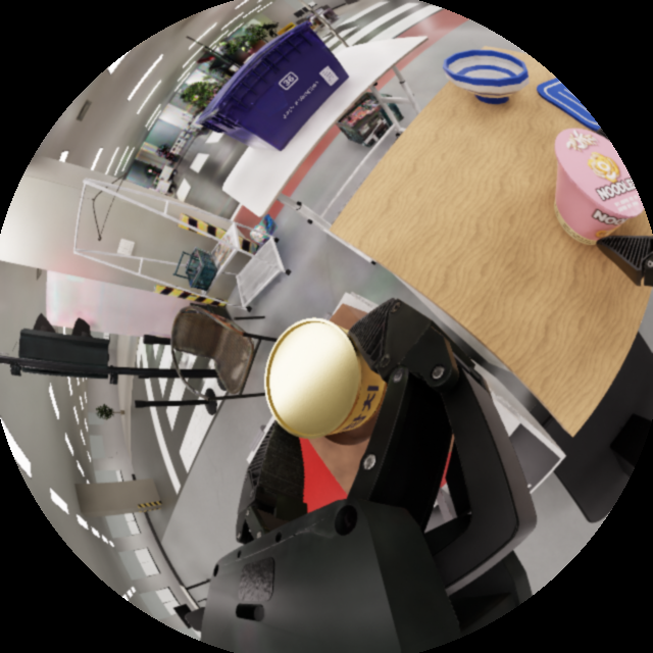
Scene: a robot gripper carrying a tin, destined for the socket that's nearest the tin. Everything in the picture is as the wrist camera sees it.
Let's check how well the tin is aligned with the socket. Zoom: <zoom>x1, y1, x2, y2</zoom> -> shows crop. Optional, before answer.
<zoom>250, 270, 470, 490</zoom>
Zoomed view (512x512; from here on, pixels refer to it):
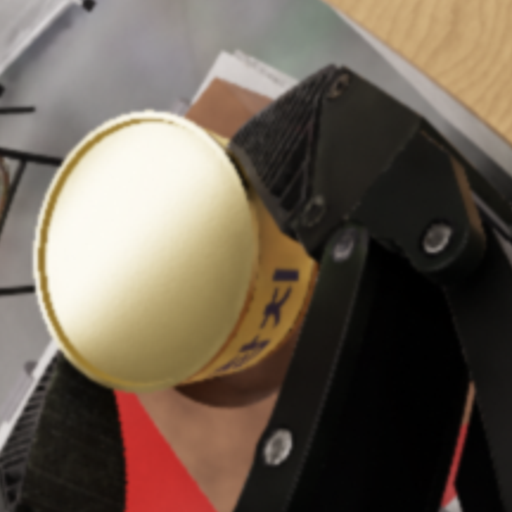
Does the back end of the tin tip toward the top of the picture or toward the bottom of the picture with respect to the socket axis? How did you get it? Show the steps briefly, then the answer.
Leading end at (208, 258)
30 mm back along its center line: (149, 252)
If it were straight, that would be at (148, 265)
The difference has a component of 12.5 px toward the top of the picture
At about 3.62 px/mm, that's 12.5 / 3.62 = 3.5 mm
Its back end leans asin(3.5 / 30) = 7° that way, so its leading end points toward the bottom of the picture
So: up
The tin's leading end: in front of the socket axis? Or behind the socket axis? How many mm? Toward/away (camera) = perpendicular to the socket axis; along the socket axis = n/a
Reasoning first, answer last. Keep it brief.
Leading end at (208, 258), socket at (212, 303)
Gap along the axis ≈ 11.7 mm
Pushed straight in, it lands at (226, 256)
Its miss has a component of 23.9 px toward the viewer
Scale that way ≈ 2.48 px/mm
Offset = 23.9 / 2.48 = 9.6 mm
So: 9.6 mm in front
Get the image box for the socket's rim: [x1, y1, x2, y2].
[128, 194, 314, 408]
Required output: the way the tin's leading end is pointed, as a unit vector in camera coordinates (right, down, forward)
[0.58, 0.24, 0.78]
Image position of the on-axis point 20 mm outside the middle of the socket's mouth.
(177, 312)
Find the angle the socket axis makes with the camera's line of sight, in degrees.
34
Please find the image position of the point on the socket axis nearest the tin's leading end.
(192, 308)
